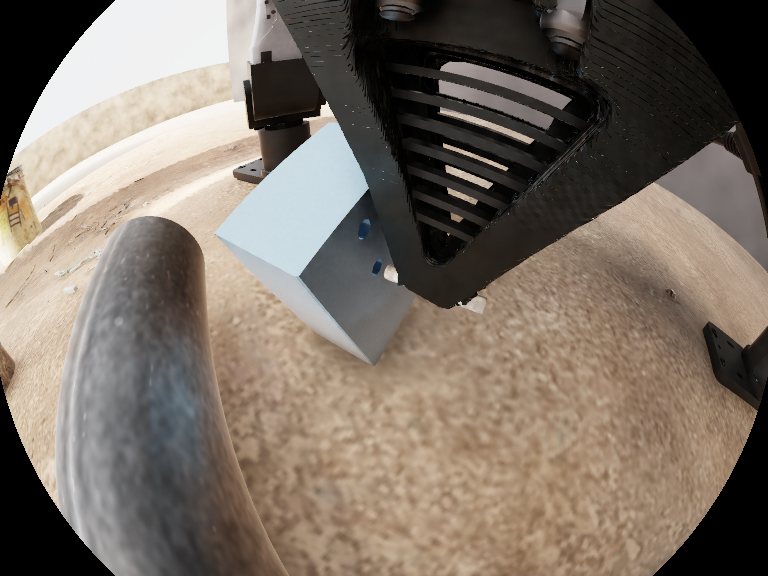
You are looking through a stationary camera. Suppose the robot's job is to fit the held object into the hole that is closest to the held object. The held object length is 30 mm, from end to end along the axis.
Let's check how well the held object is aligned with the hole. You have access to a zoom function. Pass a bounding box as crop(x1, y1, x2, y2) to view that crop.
crop(340, 220, 440, 320)
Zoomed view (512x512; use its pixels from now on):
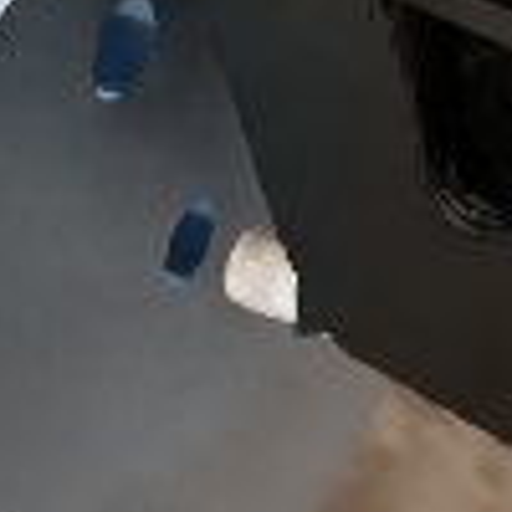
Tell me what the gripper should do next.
Tilt the held object's back end 3 degrees toward the bottom of the picture, pivoting on its leading end. Then guide it straight in.
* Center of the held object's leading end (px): (241, 262)
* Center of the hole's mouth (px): (190, 242)
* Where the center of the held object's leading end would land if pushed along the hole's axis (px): (192, 242)
